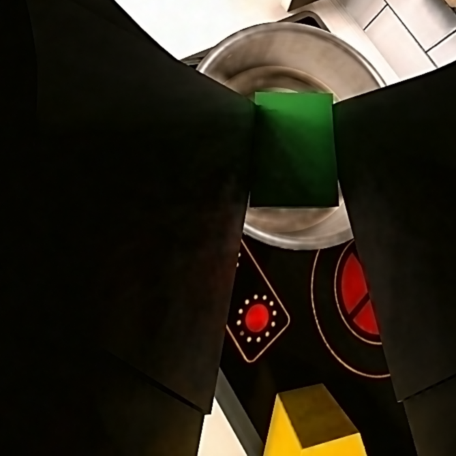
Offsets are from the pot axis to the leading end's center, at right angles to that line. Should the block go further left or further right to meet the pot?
right

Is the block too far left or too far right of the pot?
left

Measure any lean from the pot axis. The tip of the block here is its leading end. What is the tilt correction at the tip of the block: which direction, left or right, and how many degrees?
Left, 15°

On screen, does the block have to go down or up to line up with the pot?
Up

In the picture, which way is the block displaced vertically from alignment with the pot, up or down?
Down
